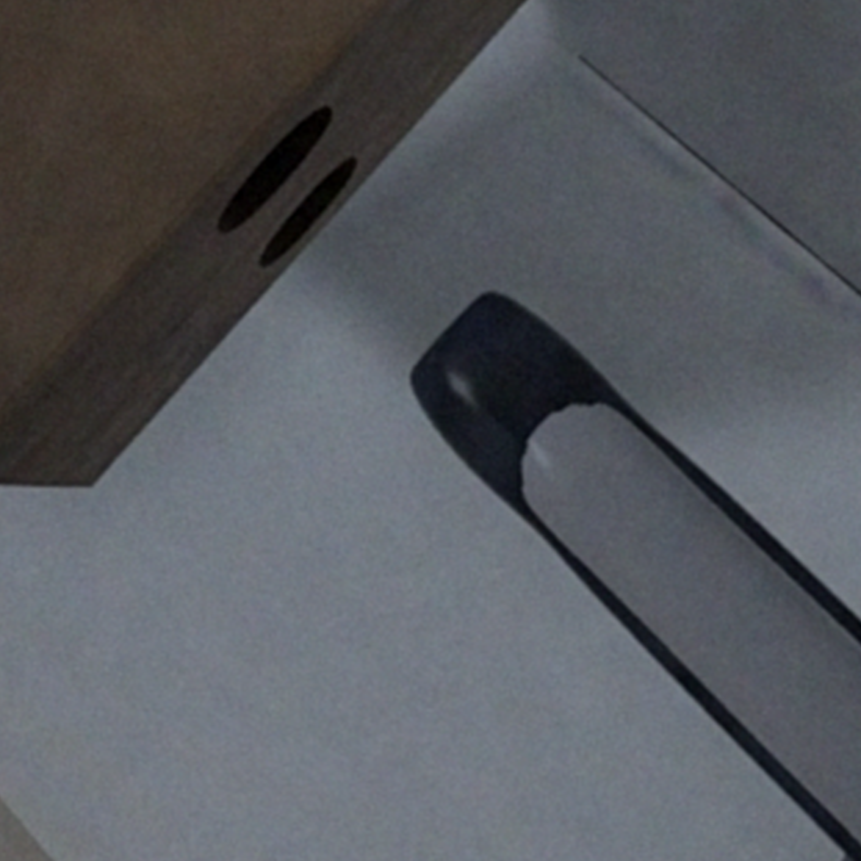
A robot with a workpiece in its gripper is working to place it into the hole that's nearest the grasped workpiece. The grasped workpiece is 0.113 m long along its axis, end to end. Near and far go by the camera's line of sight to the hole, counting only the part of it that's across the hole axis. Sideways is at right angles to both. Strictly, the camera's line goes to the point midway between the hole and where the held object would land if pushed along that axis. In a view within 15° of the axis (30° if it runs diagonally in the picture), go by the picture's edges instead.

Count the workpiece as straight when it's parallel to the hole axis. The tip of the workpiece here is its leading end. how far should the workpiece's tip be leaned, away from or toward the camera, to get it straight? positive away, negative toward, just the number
-2°
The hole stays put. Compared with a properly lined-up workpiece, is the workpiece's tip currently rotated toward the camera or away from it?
The tip is rotated 2° away from the camera.
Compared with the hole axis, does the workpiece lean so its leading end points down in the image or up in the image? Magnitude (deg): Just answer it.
2 degrees up
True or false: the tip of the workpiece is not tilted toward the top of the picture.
False
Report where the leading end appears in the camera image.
(448, 332)
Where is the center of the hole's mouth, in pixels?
(275, 169)
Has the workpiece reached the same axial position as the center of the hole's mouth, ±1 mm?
no
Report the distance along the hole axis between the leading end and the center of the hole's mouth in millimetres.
16 mm
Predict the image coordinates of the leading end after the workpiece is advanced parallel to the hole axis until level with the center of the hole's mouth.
(274, 172)
